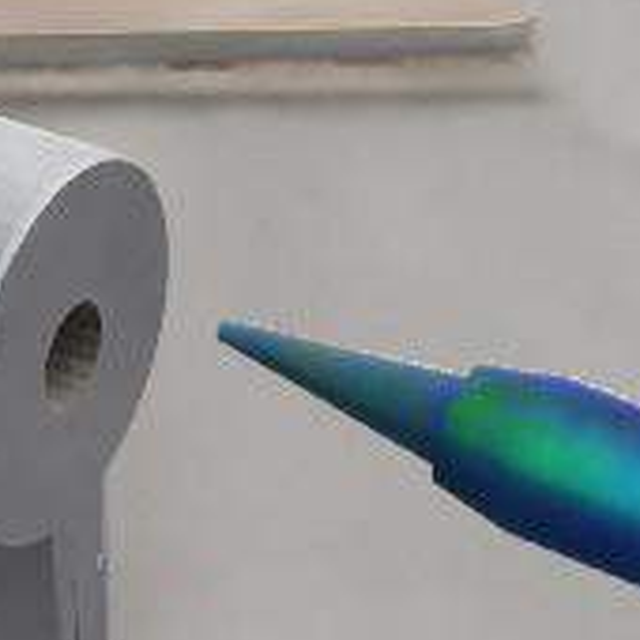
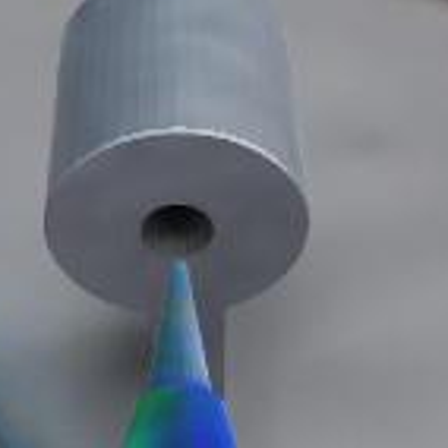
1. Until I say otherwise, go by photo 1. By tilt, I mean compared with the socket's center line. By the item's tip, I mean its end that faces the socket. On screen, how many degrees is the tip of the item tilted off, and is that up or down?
3.5°, up

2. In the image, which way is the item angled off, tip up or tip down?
Tip up

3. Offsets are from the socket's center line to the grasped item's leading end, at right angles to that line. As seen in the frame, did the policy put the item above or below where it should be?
Above

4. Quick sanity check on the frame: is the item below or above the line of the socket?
Above

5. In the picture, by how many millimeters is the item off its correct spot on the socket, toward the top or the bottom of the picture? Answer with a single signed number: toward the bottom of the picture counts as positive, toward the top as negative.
-5.2 mm

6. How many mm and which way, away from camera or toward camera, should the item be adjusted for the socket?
4.0 mm away from the camera.

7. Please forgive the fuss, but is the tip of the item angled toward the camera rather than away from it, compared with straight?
Yes

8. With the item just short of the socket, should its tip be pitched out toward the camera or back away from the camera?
Back away from the camera
